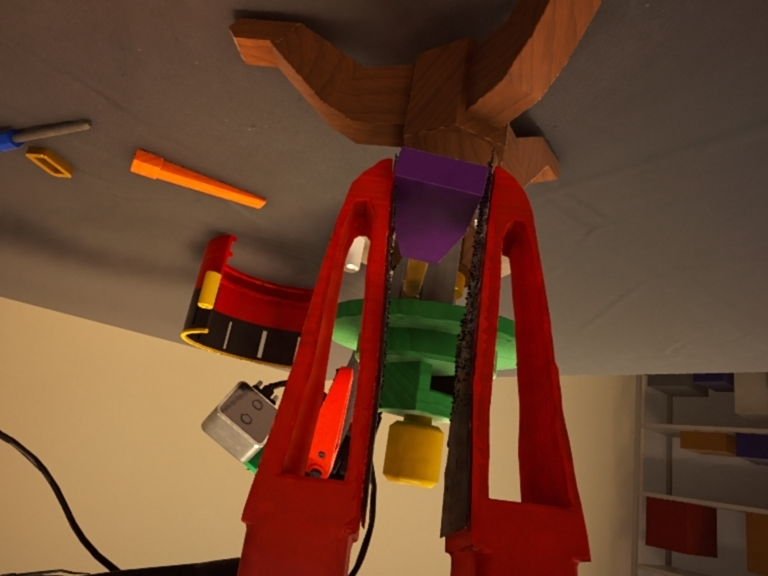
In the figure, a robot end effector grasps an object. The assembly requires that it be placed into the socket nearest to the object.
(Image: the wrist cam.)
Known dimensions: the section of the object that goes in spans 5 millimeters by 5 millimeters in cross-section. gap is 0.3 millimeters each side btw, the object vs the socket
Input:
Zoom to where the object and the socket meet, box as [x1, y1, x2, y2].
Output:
[350, 230, 450, 330]
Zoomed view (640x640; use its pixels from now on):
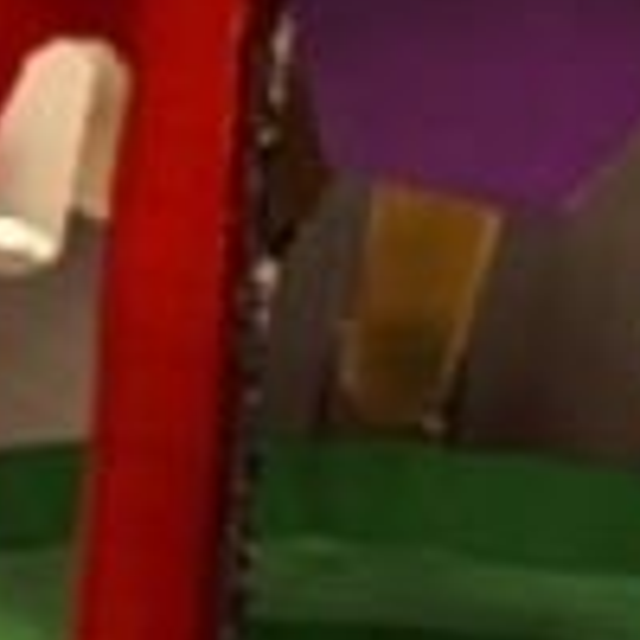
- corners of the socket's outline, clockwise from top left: x=339, y=330, x=459, y=346, x=442, y=461, x=321, y=444
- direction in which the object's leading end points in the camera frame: [-0.02, 0.28, 0.96]
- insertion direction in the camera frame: [0.06, 0.31, 0.95]
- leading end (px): x=394, y=376
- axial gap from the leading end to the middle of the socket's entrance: 3.6 mm
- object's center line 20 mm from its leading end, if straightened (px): x=386, y=227
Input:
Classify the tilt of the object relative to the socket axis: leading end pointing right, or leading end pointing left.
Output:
left
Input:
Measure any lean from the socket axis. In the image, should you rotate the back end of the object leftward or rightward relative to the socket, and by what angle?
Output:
Leftward, 5°
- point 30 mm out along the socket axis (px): x=377, y=166
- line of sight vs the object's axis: 17 deg
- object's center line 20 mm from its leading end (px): x=428, y=242
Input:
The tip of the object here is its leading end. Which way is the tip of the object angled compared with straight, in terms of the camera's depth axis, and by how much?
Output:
Away from the camera, 2°
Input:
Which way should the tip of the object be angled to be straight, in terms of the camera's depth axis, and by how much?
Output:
Toward the camera, 2°
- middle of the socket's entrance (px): x=390, y=395
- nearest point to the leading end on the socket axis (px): x=389, y=371
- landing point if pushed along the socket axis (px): x=396, y=399
